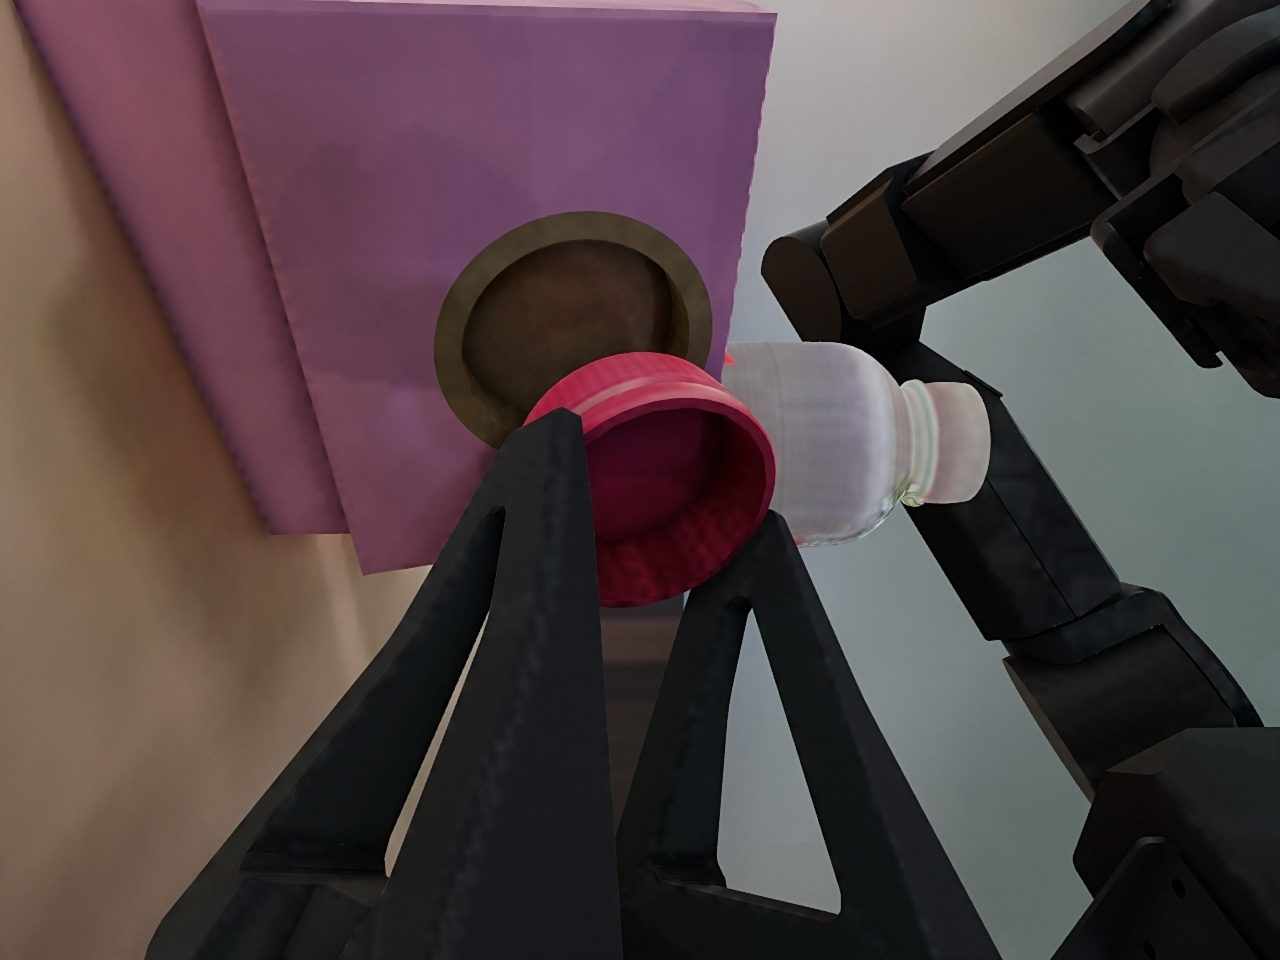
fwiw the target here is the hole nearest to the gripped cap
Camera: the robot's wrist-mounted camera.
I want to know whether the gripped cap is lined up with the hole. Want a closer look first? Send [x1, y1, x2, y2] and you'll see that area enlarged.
[350, 100, 800, 550]
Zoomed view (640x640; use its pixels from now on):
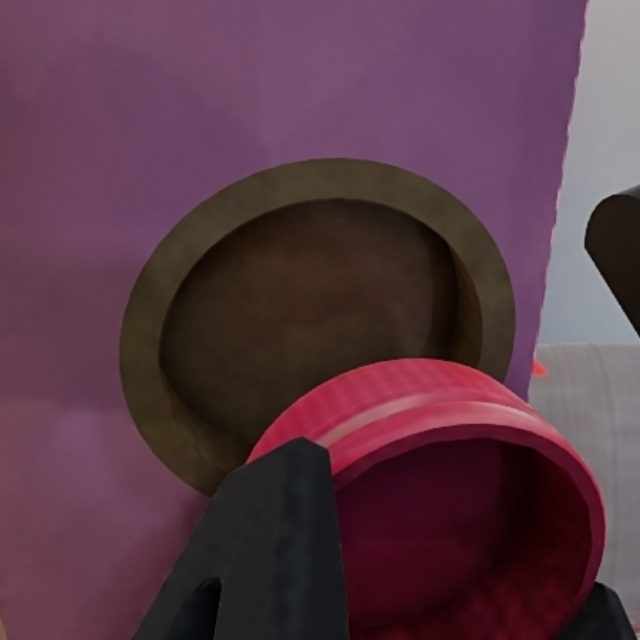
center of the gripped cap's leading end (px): [386, 499]
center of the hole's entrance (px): [326, 359]
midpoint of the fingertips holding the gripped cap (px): [437, 533]
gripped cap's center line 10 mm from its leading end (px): [414, 546]
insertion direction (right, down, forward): [-0.27, -0.63, 0.73]
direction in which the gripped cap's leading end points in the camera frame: [-0.33, -0.58, 0.75]
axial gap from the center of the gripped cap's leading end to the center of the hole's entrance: 18.0 mm
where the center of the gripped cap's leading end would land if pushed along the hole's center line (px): [353, 419]
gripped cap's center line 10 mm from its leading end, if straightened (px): [408, 551]
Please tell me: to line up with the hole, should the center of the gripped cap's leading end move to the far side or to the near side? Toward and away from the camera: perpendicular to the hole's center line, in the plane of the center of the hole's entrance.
near side
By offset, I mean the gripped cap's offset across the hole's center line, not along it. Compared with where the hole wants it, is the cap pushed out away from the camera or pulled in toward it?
Pushed out
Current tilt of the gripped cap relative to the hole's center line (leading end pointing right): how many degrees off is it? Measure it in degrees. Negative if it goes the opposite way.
-4
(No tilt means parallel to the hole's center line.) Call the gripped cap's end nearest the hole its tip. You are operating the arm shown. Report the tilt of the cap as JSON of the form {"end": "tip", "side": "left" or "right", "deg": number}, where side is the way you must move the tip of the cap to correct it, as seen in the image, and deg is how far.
{"end": "tip", "side": "right", "deg": 4}
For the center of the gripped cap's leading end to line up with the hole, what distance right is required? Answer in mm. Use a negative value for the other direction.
-0.1
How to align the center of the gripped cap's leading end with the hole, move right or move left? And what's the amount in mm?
left, 0.1 mm
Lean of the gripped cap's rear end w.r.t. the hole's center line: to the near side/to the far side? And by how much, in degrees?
near side, 2 deg
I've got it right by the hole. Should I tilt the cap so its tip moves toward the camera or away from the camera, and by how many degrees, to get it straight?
Tip toward the camera, 2°
